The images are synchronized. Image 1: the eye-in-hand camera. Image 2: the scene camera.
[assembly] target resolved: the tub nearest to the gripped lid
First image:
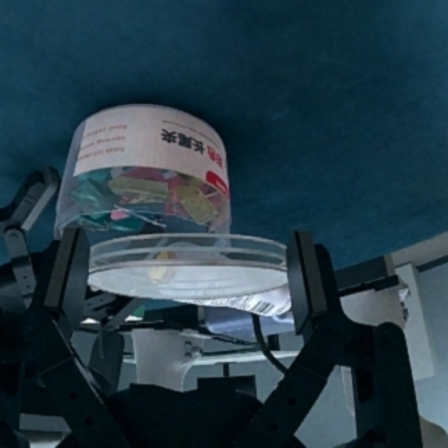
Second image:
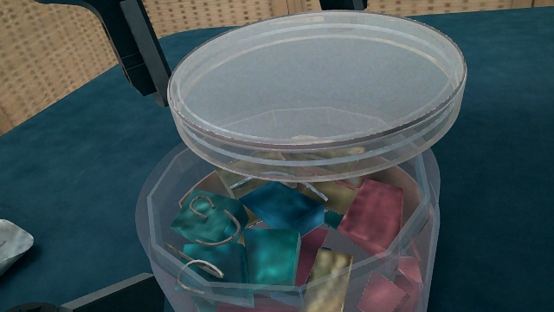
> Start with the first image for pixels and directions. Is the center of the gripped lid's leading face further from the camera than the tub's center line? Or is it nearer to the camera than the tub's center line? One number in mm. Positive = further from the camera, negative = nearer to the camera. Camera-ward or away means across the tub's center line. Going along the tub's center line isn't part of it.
-18.5

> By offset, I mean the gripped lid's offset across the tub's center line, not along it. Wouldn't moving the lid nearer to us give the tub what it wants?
No

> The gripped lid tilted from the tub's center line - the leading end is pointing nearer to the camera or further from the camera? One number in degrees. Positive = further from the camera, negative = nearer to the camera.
-5

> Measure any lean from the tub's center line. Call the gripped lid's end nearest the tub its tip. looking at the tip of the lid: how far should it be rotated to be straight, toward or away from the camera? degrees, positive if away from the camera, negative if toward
+5°

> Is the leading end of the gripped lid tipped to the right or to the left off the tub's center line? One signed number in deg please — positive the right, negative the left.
-1

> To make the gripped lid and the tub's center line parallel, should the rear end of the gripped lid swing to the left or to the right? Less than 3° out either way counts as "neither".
neither
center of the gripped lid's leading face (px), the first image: [188, 262]
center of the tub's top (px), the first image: [142, 245]
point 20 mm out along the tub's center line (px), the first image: [140, 280]
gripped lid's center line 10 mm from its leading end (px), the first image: [189, 282]
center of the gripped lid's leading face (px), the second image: [311, 90]
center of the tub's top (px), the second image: [282, 172]
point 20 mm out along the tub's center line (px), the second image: [271, 120]
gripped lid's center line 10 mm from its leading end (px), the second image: [309, 65]
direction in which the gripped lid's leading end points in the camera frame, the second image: [0.12, 0.78, 0.62]
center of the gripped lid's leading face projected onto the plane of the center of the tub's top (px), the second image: [315, 125]
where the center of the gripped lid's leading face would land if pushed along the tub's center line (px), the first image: [188, 234]

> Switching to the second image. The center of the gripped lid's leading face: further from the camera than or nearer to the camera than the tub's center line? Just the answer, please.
further
